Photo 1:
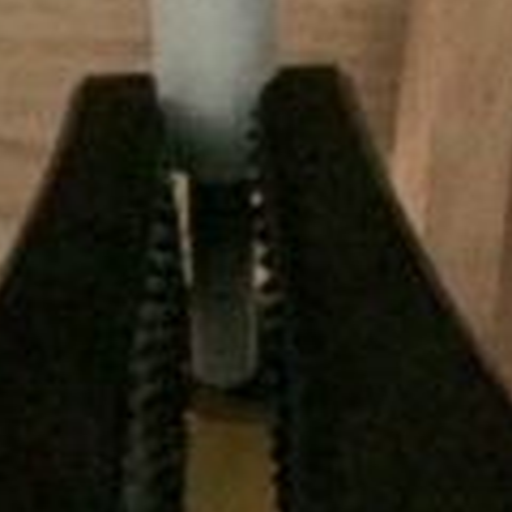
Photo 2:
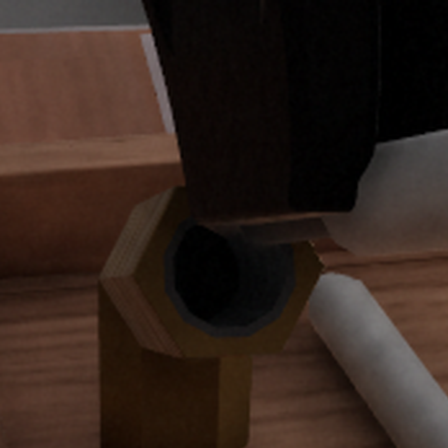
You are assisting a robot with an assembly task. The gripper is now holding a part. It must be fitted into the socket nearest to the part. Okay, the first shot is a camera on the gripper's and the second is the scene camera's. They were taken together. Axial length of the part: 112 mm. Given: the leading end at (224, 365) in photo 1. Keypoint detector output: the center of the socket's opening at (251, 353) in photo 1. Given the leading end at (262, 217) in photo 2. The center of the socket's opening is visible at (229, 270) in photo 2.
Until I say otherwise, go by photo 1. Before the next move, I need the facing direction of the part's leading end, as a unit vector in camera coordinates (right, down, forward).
[-0.04, 0.71, 0.70]
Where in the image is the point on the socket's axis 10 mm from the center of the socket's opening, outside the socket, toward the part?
(279, 261)
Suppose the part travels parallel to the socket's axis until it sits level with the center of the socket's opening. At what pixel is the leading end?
(217, 391)
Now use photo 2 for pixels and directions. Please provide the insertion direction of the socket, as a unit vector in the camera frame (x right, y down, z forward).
[-0.15, -0.13, 0.98]
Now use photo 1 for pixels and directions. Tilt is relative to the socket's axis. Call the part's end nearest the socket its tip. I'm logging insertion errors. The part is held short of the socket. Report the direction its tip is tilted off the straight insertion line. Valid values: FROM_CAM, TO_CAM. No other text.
FROM_CAM
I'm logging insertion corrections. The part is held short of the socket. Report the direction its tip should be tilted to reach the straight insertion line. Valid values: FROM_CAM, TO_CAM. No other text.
TO_CAM
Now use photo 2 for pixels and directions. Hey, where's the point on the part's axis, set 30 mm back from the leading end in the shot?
(412, 196)
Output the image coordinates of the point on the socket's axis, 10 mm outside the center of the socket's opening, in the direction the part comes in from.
(246, 269)
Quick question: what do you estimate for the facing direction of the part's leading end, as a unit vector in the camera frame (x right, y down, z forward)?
[-0.36, -0.11, 0.93]
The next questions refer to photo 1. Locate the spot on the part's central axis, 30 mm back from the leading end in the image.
(216, 55)
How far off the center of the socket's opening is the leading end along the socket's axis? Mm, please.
2.8 mm
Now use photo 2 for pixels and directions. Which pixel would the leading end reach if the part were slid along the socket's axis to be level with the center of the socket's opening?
(257, 219)
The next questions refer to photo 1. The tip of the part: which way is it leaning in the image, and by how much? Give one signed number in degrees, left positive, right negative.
-12°
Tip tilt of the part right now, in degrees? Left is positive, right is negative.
-12°
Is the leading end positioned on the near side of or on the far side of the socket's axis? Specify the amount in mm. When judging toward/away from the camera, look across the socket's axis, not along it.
near side, 4.9 mm
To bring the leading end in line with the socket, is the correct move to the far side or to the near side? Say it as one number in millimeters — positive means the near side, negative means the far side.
-4.9
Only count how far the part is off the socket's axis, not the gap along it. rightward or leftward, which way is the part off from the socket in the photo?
leftward
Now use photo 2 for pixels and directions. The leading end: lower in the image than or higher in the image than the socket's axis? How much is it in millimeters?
higher, 4.5 mm
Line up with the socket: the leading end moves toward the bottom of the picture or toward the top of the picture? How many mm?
down, 4.5 mm
